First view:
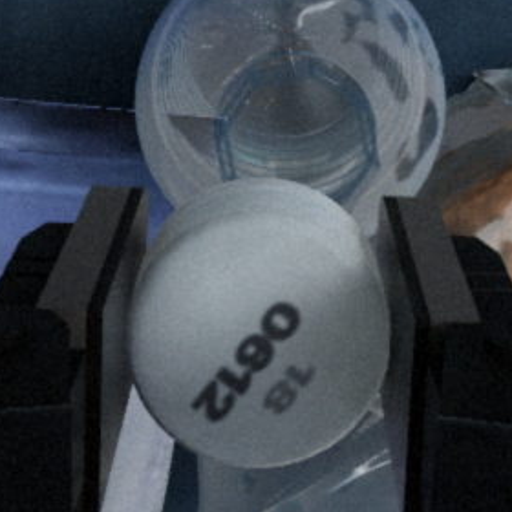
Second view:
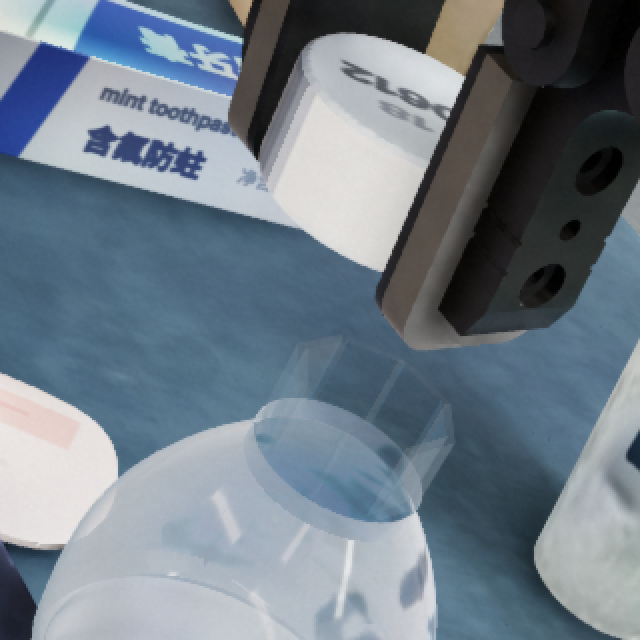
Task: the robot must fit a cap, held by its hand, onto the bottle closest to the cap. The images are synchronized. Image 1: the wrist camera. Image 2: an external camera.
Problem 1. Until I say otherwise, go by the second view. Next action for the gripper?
Tilt the cap's rear end 2 degrees to the right and 2 degrees away from the viewer, pivoting on its leading end. Shift the cap 12 mm to the right and 6 mm away from the viewer. Then slide it straight on.
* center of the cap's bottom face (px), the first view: (259, 291)
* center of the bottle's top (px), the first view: (297, 151)
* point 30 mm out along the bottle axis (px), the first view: (304, 200)
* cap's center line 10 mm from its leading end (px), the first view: (258, 323)
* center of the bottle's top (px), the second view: (377, 392)
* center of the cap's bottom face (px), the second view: (370, 210)
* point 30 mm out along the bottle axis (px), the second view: (479, 215)
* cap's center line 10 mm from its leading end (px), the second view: (401, 143)
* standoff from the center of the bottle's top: 26 mm
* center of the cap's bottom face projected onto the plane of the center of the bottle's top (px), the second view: (287, 367)
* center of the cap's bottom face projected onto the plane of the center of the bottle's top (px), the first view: (260, 236)
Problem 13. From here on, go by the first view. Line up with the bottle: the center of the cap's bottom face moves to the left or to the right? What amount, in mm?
5 mm right
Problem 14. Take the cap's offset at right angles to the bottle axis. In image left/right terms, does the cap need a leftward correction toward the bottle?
No
